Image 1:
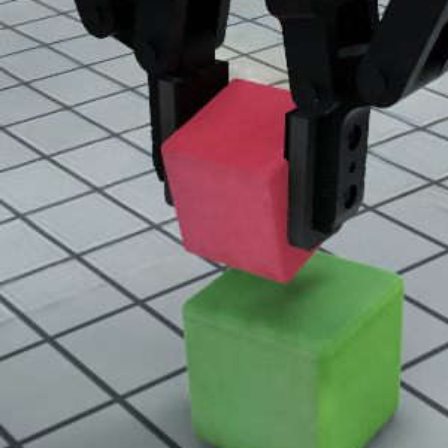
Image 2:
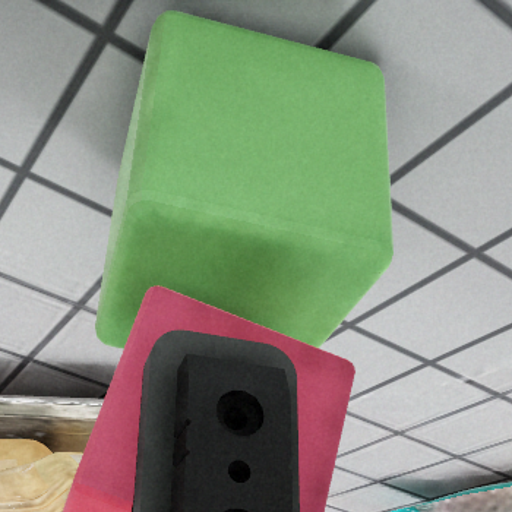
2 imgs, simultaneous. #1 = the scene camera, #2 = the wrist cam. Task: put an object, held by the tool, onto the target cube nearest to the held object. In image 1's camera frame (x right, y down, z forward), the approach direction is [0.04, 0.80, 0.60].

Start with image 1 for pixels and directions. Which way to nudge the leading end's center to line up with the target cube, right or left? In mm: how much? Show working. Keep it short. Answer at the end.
Leading end at (268, 231), target cube at (293, 286)
Gap along the axis ≈ 16.8 mm
Pushed straight on, it lands at (270, 282)
Its miss has a component of 23.2 px left
Scale that way ≈ 3.43 px/mm
Offset = 23.2 / 3.43 = 6.8 mm
Answer: 6.8 mm right

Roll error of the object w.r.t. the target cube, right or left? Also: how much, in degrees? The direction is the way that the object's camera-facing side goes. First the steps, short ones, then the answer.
Across its leading end, its midline runs from (218, 216) to (321, 248)
Matched to the target cube, that would run from (218, 216) to (321, 248)
So it's rolled about 0°
Answer: 0°

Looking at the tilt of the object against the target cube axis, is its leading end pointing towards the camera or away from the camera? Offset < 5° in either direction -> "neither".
away

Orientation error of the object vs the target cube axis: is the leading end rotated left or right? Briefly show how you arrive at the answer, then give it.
Leading end at (268, 231)
30 mm back along its center line: (254, 143)
If it were straight, that would be at (264, 132)
The difference has a component of 10.5 px left
At about 3.76 px/mm, that's 10.5 / 3.76 = 2.8 mm
Its tail end leans asin(2.8 / 30) = 5° that way, so its leading end points right
Answer: right

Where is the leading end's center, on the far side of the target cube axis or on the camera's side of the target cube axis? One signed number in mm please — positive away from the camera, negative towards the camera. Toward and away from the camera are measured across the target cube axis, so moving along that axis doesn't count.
+2.8
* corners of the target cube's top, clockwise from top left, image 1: (180, 301), (269, 234), (404, 272), (322, 348)
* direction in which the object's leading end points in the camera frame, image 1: [0.13, 0.67, 0.73]
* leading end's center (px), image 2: (225, 367)
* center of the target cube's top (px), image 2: (225, 311)
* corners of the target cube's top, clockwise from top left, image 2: (133, 208), (393, 266), (290, 384), (96, 347)
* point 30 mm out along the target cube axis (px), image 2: (216, 450)
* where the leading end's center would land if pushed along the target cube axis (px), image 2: (230, 290)

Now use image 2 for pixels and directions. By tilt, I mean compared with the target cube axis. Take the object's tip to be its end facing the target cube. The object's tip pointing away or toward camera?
away

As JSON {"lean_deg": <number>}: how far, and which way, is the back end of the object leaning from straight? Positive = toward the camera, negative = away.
{"lean_deg": 2}

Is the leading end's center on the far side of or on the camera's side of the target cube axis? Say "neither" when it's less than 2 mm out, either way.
camera's side

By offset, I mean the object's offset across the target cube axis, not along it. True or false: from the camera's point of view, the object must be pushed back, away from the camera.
True
